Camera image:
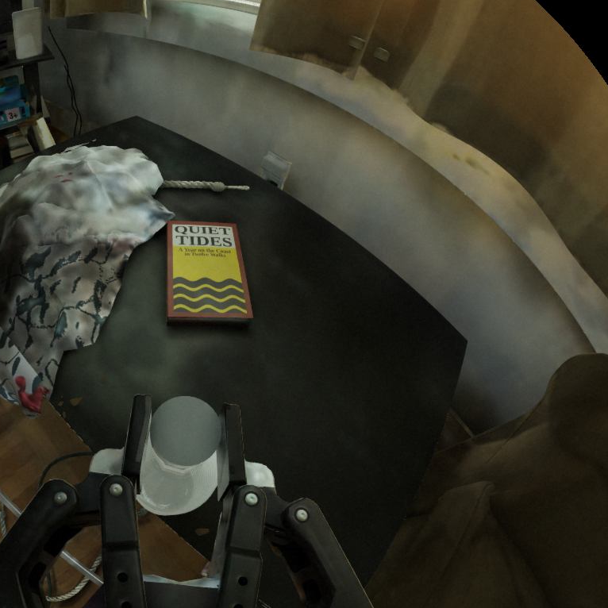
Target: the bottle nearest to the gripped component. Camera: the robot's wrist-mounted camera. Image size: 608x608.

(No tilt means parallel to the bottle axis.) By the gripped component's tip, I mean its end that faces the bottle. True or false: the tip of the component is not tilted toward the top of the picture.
False
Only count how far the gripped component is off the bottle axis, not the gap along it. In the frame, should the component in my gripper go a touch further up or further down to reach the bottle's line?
down
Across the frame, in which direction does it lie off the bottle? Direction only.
right
